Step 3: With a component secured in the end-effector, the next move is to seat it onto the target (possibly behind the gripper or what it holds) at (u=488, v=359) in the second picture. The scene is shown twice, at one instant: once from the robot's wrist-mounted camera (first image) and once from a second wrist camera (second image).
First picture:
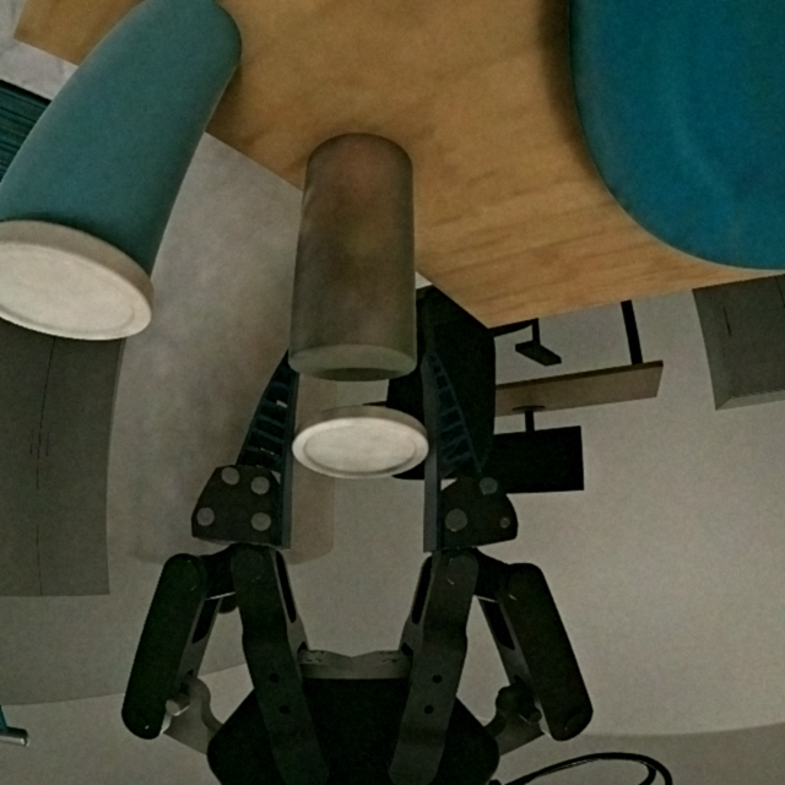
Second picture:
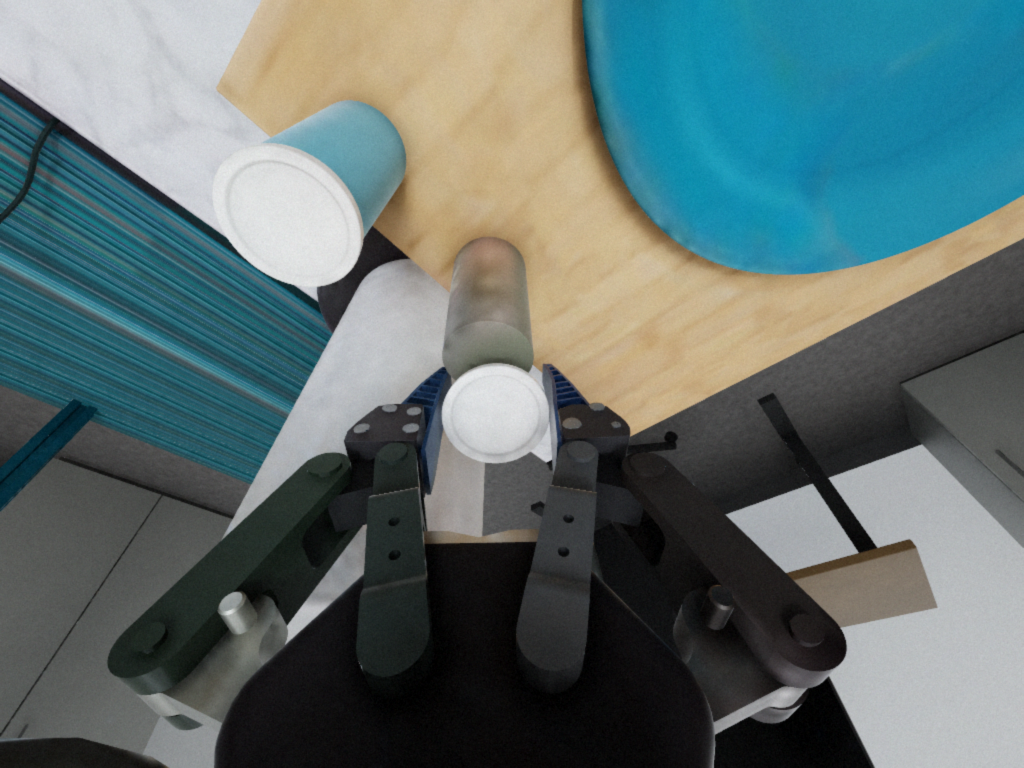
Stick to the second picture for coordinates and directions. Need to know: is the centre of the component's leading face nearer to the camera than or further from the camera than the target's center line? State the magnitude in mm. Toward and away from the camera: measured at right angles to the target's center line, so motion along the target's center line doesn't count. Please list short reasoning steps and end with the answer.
The second picture: leading end at [496, 412], target at [488, 359]
The first picture: leading end at [360, 439], target at [352, 366]
Let g be the gap along the axis, d the offset away from the second picture's camera, and s the offset to the right in the second picture
s ≈ 3.3 mm
In the second picture it looks 21.1 mm out along the axis: 0.64 g + 0.77 d - 0.01 s = 21.1
In the first picture it looks 22.8 mm out along the axis: 0.96 g + 0.28 d + 0.01 s = 22.8
Solving: g = 20.7 mm, d = 10.2 mm
Final answer: 10.2 mm further

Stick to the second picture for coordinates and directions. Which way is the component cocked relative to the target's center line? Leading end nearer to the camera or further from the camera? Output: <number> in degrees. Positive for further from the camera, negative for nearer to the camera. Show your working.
If it were straight, the component would be seen about 47° from end-on
It's seen about 26° from end-on
Its rear end leans 47 - 26 = 21° nearer to the camera, so its leading end points further from the camera
Final answer: 21

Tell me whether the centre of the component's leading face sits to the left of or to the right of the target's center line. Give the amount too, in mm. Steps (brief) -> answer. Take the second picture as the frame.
Leading end at [496, 412], target at [488, 359]
Gap along the axis ≈ 20.8 mm
Pushed straight on, it lands at [496, 377]
Its miss has a component of 7.8 px to the right
Scale that way ≈ 2.32 px/mm
Offset = 7.8 / 2.32 = 3.4 mm
Final answer: 3.4 mm right

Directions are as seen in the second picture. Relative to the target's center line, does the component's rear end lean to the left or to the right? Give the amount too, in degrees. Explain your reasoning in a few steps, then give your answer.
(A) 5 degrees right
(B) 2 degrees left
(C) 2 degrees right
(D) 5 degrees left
Leading end at [496, 412]
10 mm back along its center line: [495, 423]
If it were straight, that would be at [496, 431]
The difference has a component of 0.8 px to the left
At about 2.63 px/mm, that's 0.8 / 2.63 = 0.3 mm
Its rear end leans asin(0.3 / 10) = 2° that way, so its leading end points to the right
Final answer: B
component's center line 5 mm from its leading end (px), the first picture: [360, 454]
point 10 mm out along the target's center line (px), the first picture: [351, 399]
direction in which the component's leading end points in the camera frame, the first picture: [-0.03, -0.83, 0.56]
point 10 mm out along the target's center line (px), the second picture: [488, 375]
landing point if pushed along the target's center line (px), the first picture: [361, 375]

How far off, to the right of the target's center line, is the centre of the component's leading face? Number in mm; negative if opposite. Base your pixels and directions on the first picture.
2.8
